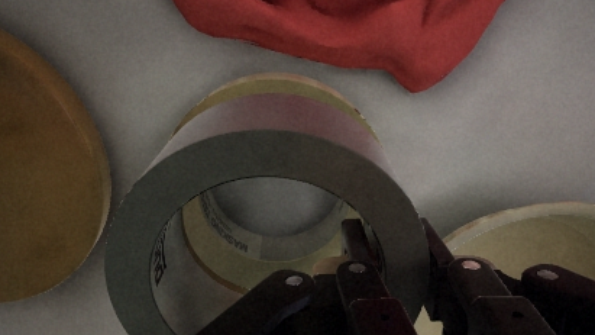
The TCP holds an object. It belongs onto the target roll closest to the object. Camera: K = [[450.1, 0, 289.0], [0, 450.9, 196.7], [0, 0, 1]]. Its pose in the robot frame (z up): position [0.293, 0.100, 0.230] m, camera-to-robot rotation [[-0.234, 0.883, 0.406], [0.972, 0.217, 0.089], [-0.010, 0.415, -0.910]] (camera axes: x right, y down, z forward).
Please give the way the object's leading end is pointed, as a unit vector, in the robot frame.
[0.00, -0.01, -1.00]
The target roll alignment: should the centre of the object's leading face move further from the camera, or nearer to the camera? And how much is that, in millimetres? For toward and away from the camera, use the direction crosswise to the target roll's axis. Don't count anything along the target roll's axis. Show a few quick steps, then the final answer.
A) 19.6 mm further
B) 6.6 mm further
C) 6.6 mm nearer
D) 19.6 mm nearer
Leading end at [273, 217], target roll at [274, 197]
Gap along the axis ≈ 34.9 mm
Pushed straight on, it lands at [276, 184]
Its miss has a component of 12.5 px nearer to the camera
Scale that way ≈ 1.88 px/mm
Offset = 12.5 / 1.88 = 6.6 mm
Answer: B
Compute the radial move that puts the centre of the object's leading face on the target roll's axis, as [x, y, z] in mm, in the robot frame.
[6.7, 0.6, 0.0]
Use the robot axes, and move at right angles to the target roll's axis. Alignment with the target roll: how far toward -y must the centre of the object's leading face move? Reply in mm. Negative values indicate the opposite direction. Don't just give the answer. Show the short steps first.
Move to the right ≈ -0.4 mm, along [-0.14, 0.99, 0.00]
Move further from the camera ≈ 6.7 mm, along [0.99, 0.14, 0.00]
y: -0.4 × 0.99 + 6.7 × 0.14 = 0.5 mm
Answer: -0.5
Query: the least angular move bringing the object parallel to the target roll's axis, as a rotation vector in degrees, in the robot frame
[1, 0, 0]
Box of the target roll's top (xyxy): [158, 79, 391, 292]
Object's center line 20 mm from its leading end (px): [272, 242]
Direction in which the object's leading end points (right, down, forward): [0.00, -0.42, 0.91]
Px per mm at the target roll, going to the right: 2.0
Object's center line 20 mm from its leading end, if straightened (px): [271, 242]
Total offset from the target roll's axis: 6.7 mm
